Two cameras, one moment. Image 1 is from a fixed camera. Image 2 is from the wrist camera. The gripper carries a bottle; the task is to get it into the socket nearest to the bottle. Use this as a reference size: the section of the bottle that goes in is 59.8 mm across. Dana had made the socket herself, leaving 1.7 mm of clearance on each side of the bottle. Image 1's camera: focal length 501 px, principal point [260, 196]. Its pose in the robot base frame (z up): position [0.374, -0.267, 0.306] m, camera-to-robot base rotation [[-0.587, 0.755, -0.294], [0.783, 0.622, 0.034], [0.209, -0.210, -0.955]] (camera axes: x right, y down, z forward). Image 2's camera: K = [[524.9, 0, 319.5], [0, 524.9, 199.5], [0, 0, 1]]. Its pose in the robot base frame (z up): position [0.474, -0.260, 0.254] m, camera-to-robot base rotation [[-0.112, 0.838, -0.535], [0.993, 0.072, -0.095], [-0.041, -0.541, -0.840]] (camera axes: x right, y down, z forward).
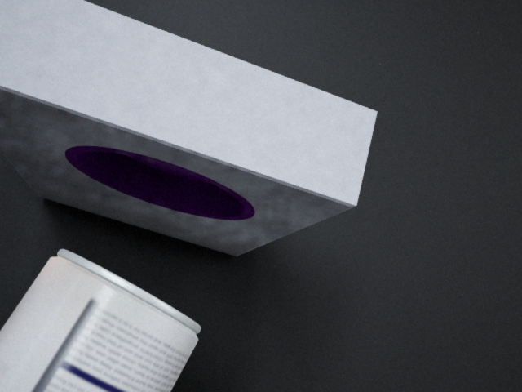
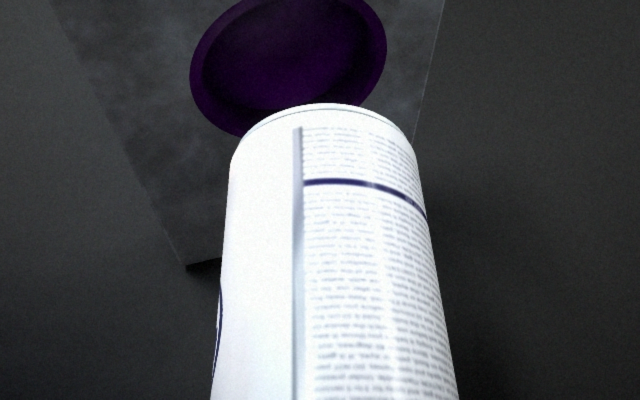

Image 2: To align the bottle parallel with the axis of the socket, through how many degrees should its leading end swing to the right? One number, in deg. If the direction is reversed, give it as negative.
-13

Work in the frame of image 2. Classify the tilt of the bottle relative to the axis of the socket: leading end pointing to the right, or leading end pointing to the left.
right

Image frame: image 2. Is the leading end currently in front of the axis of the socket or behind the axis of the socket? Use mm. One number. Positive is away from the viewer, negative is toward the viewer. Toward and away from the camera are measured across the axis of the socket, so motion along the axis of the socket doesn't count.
6.5

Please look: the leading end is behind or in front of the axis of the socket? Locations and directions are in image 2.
behind

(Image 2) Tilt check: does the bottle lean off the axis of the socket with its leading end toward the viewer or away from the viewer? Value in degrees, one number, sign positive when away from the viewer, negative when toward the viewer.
4

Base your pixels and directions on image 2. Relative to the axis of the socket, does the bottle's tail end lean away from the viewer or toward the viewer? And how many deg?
4 degrees toward
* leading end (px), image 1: [132, 288]
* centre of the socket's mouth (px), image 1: [162, 187]
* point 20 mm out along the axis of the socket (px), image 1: [145, 239]
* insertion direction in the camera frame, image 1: [0.26, -0.93, 0.26]
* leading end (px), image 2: [323, 165]
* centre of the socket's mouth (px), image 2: [291, 74]
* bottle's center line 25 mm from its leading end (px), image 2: [326, 230]
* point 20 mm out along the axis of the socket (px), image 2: [305, 114]
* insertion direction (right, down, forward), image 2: [-0.26, -0.81, 0.53]
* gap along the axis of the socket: 37.7 mm
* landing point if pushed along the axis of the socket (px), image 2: [295, 86]
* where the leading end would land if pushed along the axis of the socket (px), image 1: [164, 192]

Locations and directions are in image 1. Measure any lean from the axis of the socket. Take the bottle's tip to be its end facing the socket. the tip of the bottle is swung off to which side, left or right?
right
